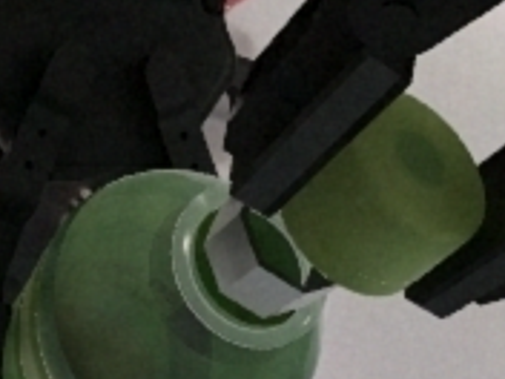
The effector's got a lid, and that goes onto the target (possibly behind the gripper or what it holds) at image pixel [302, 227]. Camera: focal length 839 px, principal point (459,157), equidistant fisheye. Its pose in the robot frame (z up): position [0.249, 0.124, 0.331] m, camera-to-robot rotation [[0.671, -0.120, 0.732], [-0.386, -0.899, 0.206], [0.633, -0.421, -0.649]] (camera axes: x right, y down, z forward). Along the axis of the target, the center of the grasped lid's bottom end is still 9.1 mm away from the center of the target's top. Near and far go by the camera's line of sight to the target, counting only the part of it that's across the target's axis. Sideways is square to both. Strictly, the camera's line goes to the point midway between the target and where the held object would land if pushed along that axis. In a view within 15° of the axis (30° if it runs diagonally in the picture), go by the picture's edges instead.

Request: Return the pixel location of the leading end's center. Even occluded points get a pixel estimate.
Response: (351,217)
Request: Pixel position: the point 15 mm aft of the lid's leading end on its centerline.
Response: (408,168)
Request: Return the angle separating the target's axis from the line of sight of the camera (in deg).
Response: 38.0°
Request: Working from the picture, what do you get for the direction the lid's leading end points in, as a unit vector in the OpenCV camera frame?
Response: [-0.66, 0.54, 0.52]
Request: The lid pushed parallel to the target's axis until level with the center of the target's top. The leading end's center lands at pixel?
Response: (322,237)
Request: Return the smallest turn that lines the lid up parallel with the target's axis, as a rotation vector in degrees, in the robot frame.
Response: [7, -7, 0]
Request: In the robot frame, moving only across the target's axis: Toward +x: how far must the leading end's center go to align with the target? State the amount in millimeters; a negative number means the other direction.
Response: -3.2
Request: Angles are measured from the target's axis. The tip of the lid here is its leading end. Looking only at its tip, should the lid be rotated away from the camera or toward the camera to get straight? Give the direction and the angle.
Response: Away from the camera, 9.3°
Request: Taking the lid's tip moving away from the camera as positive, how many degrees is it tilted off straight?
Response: -9.3°
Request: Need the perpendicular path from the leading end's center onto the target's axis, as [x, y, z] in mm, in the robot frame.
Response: [-3.2, 2.5, 0.0]
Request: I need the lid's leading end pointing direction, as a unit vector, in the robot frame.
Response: [-0.13, -0.12, -0.98]
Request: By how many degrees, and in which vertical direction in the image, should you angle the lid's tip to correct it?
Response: 4.5° up
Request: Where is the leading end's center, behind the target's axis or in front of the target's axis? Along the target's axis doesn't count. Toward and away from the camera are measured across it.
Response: behind
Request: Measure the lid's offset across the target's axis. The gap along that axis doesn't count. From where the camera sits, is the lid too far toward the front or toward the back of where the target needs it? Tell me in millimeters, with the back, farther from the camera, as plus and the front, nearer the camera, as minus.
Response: +2.3 mm
